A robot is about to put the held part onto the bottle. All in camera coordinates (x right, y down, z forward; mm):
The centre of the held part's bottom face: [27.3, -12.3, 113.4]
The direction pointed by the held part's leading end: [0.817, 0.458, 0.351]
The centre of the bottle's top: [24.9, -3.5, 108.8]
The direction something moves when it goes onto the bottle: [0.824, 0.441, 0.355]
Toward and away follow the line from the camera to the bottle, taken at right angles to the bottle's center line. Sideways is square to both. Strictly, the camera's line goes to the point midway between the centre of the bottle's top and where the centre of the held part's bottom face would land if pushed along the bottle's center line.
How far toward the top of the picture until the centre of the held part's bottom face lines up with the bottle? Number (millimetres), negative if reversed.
-8

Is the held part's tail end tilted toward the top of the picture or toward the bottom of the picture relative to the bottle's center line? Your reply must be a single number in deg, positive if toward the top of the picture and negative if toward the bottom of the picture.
1

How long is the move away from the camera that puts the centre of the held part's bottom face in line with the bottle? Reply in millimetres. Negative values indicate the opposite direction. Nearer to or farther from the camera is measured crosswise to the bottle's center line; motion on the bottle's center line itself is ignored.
-7
